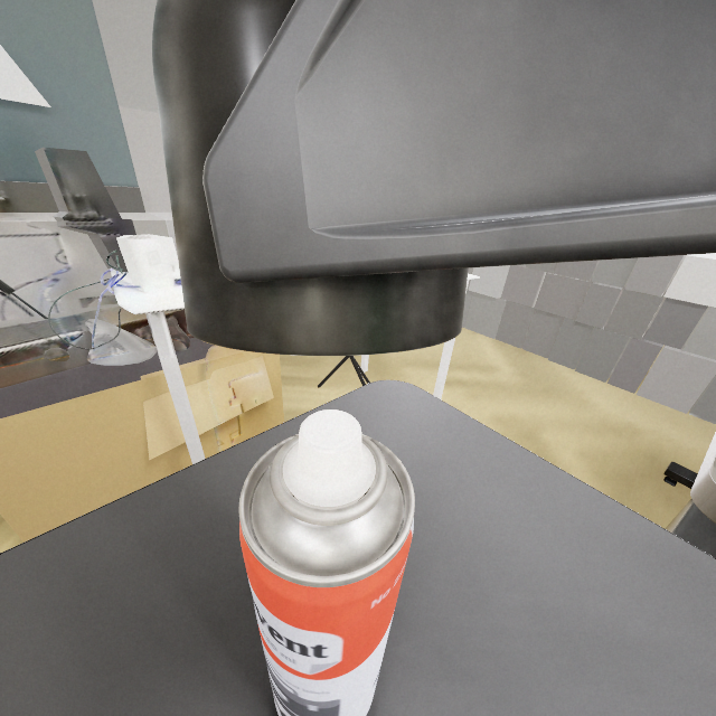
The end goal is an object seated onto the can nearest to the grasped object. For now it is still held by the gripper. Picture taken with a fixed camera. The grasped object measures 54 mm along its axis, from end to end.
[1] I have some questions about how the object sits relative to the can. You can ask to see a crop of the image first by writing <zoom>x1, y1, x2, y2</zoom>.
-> <zoom>120, 140, 540, 560</zoom>
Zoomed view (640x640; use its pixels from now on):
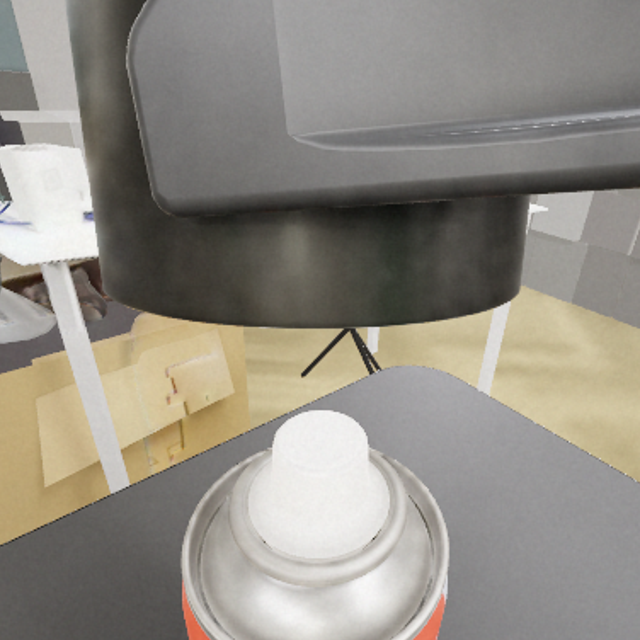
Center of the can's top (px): x=321, y=437
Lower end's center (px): x=319, y=275
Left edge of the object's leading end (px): x=121, y=273
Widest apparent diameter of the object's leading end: 415 px
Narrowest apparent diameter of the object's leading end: 80 px
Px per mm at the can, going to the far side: 4.0
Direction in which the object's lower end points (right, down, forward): [-0.02, 0.96, 0.29]
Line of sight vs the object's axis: 80°
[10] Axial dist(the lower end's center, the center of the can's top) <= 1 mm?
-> No
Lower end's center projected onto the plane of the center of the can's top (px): x=317, y=442
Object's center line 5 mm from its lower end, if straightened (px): x=320, y=239
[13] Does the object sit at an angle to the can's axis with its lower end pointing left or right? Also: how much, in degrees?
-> Right, 1°
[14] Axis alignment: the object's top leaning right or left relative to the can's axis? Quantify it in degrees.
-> Left, 1°
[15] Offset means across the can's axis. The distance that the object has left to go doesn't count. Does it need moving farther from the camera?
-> Yes.
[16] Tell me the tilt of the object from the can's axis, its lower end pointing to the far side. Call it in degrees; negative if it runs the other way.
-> -12
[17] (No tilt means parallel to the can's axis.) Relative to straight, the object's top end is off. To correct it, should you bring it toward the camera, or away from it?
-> toward
